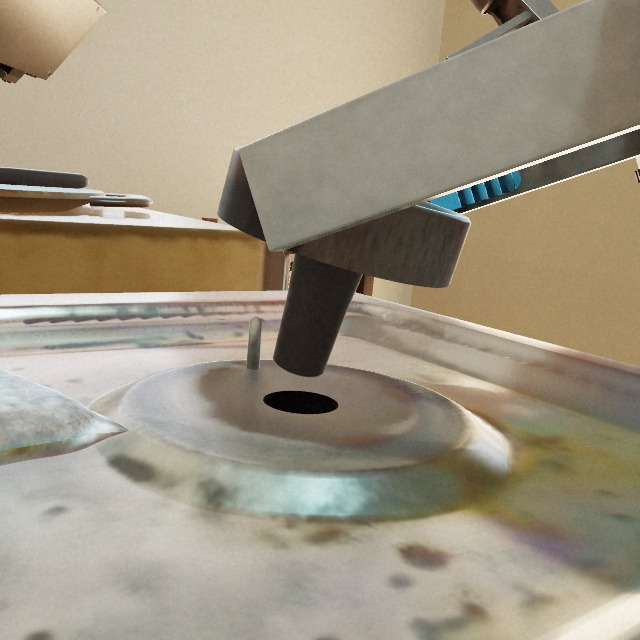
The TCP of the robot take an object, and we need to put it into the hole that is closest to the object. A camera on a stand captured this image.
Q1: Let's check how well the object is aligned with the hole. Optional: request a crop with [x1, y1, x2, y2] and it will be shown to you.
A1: [140, 190, 420, 470]
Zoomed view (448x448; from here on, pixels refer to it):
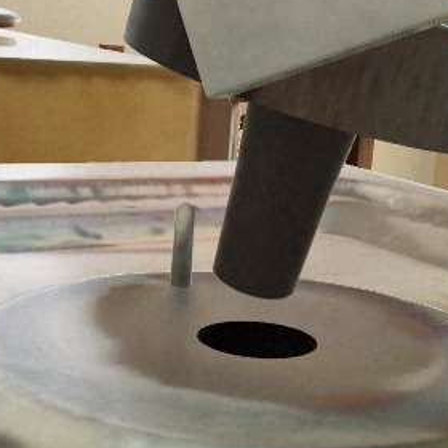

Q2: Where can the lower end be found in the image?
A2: (251, 283)

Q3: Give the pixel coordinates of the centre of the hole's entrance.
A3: (257, 339)

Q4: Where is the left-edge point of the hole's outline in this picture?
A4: (196, 334)

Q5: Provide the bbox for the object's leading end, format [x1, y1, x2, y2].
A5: [210, 266, 292, 301]

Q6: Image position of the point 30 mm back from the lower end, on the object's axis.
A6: (302, 119)

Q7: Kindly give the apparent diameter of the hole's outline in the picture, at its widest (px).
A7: 121 px

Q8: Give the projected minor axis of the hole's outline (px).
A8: 37 px

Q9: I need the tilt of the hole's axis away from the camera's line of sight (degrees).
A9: 73 deg

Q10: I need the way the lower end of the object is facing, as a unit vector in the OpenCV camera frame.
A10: [-0.29, 0.93, 0.24]

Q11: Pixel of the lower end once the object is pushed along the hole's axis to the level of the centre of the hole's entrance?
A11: (247, 340)

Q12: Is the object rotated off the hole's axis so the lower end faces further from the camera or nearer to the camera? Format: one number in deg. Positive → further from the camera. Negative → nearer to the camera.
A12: +4

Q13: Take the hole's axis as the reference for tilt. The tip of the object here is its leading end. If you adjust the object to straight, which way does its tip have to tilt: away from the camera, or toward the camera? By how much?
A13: Toward the camera, 4 degrees

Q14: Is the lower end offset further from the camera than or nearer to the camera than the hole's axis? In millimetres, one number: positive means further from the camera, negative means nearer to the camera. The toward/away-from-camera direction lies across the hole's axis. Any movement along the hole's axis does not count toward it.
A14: -1

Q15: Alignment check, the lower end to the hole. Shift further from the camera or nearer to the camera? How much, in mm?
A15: further, 1 mm

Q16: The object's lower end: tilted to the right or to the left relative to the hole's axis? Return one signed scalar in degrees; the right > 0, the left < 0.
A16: -12

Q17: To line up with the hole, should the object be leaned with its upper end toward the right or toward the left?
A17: Its upper end should be leaned toward the left.
